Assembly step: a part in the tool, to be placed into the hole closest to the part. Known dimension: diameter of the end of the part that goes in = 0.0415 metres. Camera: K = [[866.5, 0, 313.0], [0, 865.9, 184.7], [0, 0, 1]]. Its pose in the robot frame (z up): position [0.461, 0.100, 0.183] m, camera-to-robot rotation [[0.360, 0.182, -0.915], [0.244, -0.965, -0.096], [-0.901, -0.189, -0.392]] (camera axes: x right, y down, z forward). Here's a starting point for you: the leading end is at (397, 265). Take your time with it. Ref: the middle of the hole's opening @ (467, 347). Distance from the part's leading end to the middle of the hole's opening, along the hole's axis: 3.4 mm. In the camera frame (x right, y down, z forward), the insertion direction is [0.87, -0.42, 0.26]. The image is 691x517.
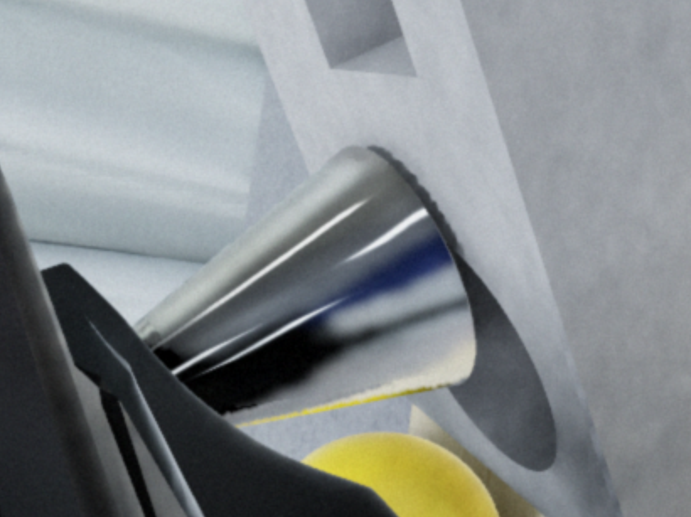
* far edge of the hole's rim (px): (430, 359)
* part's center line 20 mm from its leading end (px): (287, 318)
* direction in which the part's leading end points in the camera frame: [0.87, -0.38, 0.31]
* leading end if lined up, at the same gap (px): (449, 357)
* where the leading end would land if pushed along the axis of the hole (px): (415, 256)
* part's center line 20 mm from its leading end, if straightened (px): (288, 323)
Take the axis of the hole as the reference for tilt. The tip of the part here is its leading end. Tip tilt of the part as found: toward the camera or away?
As found, the tip is tilted 4° away from the camera.
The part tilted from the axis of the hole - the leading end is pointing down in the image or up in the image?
down
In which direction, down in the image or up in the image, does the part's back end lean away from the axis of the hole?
up
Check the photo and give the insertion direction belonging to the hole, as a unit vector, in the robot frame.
[0.00, 0.60, -0.80]
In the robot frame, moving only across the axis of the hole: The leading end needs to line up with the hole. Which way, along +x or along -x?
+x
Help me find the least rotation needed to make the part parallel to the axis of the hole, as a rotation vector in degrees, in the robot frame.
[3, -2, -1]
